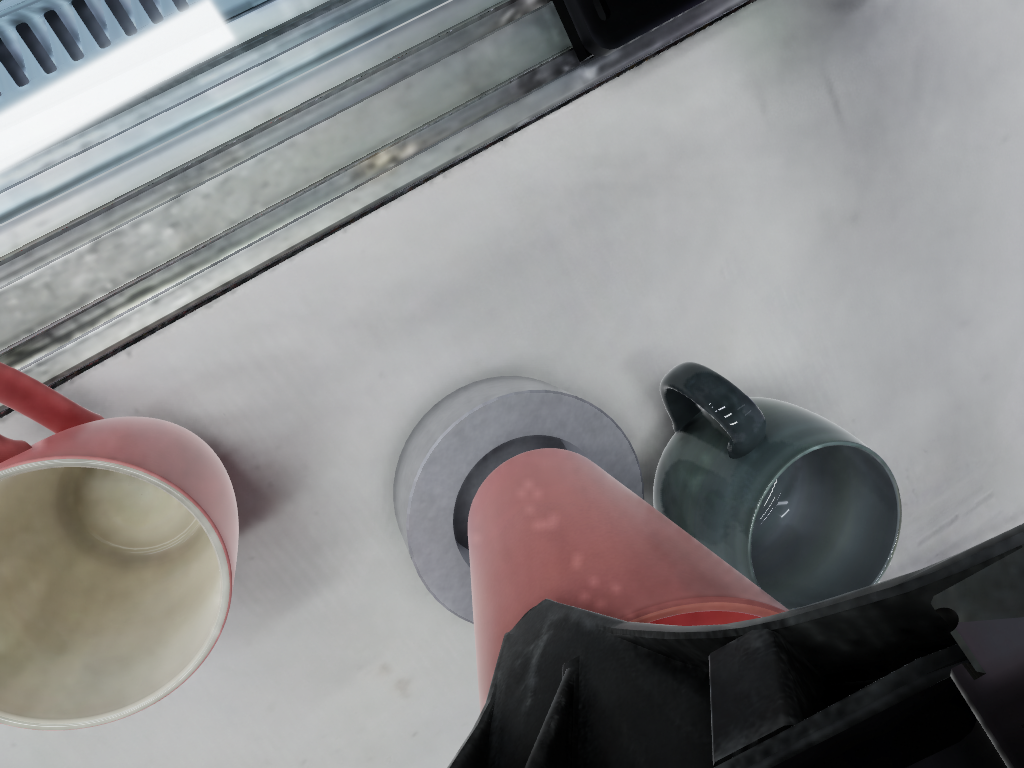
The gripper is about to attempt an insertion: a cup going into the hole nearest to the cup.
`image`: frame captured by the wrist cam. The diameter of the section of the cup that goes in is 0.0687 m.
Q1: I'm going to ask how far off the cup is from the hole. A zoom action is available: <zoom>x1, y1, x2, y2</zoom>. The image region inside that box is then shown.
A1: <zoom>380, 350, 680, 650</zoom>
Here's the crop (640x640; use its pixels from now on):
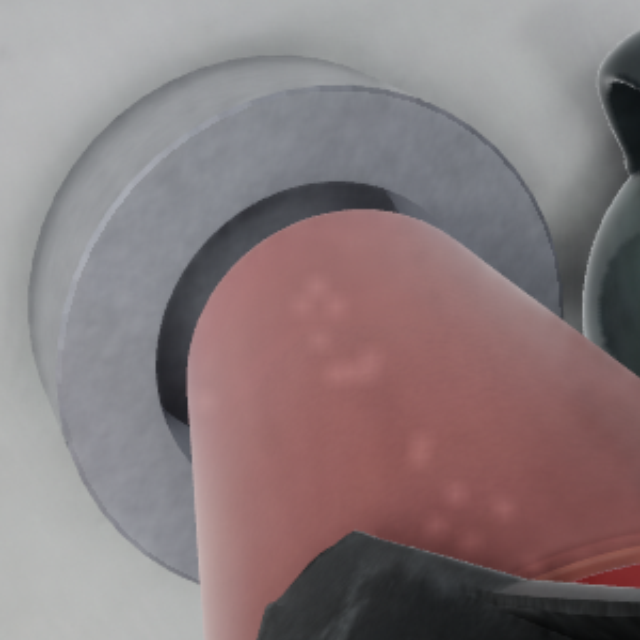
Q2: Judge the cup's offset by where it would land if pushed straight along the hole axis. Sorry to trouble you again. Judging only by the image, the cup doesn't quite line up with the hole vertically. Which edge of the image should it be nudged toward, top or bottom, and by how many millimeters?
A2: Bottom, 8 mm
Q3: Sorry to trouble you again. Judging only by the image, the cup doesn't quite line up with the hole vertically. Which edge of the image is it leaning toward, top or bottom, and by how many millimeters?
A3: Top, 8 mm
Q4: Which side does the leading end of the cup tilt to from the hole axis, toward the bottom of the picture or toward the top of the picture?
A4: up
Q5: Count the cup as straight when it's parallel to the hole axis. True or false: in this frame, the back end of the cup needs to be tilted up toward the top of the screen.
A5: True
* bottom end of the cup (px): x=345, y=357
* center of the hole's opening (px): x=324, y=349
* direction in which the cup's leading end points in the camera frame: [-0.20, -0.26, 0.94]
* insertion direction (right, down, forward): [-0.30, -0.16, 0.94]
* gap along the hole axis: 25 mm
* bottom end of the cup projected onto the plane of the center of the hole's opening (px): x=303, y=315
